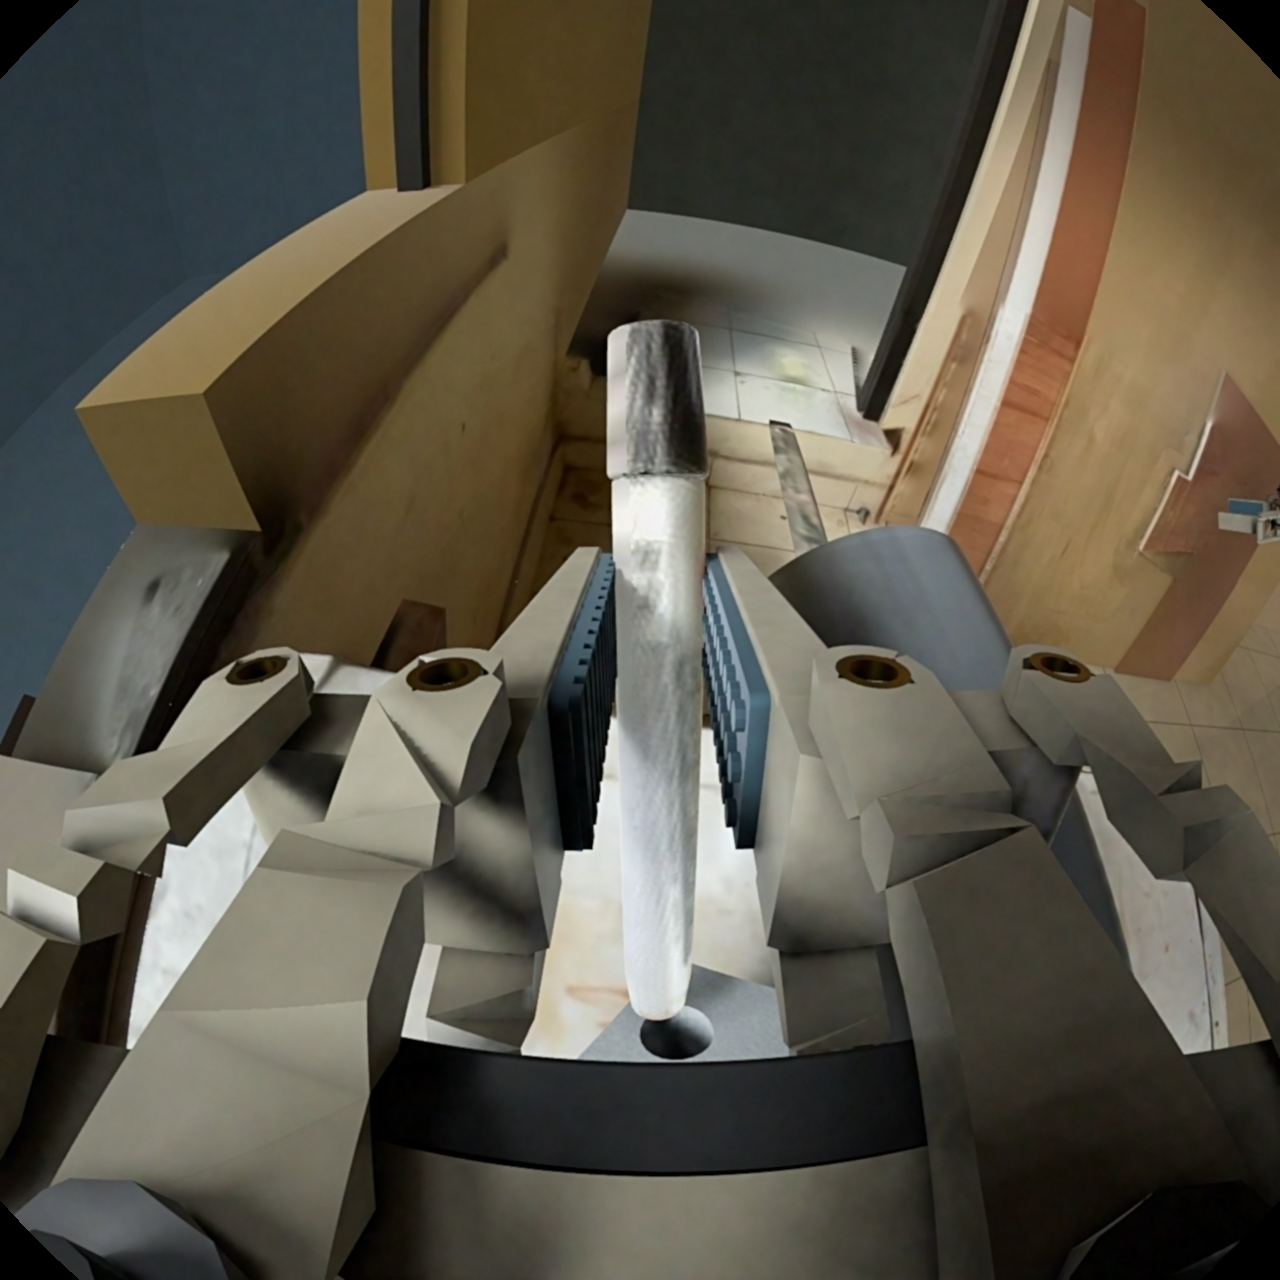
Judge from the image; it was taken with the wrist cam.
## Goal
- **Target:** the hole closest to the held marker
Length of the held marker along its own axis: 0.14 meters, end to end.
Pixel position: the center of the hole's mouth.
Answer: (675, 1031)
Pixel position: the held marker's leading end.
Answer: (657, 1002)
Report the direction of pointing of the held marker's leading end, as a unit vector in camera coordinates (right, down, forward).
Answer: [0.01, 0.98, 0.21]
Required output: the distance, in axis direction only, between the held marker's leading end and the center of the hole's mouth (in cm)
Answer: 0.78 cm
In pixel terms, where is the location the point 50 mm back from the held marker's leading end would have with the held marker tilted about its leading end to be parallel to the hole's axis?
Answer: (653, 827)
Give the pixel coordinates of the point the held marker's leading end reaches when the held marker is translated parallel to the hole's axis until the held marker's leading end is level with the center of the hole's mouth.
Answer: (657, 1022)
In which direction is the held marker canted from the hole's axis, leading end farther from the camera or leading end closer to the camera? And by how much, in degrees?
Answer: Farther, 1°
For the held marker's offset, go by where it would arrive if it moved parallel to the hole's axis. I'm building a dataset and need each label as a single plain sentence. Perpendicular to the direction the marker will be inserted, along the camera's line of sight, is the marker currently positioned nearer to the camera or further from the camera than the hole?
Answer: It is positioned further from the camera.
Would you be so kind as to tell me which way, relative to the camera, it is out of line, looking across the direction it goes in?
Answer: Away from the camera
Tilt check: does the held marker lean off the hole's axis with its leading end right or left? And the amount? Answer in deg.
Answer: Left, 1°
